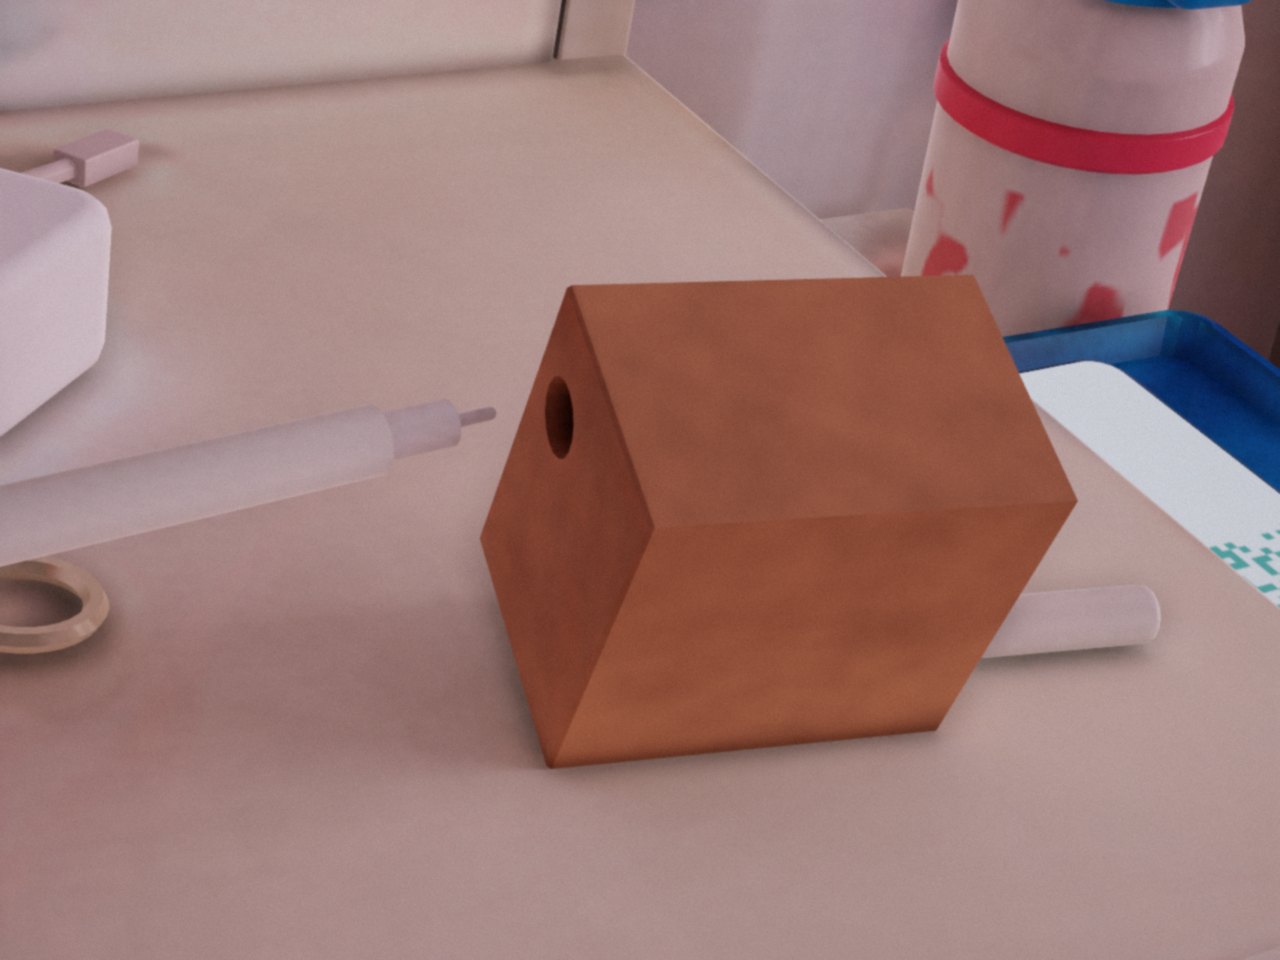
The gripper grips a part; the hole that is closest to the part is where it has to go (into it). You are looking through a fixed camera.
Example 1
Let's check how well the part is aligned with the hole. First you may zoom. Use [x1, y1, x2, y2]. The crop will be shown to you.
[160, 150, 660, 650]
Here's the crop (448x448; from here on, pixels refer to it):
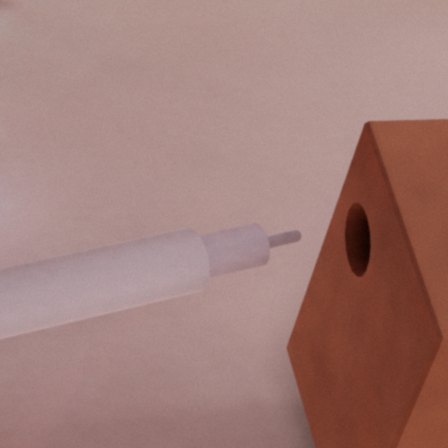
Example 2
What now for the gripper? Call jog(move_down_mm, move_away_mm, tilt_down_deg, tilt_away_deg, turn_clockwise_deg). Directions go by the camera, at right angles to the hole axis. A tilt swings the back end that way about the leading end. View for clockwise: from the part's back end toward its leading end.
jog(1.0, 4.9, -9, 12, 0)
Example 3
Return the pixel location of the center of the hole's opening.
(357, 239)
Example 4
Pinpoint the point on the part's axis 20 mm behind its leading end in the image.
(163, 266)
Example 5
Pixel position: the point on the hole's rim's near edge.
(370, 239)
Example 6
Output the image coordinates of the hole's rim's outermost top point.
(355, 202)
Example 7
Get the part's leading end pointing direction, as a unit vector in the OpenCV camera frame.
[0.82, -0.21, 0.54]
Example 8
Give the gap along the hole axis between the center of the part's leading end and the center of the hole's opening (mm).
9
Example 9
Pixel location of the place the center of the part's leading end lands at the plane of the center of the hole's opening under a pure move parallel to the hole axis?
(370, 231)
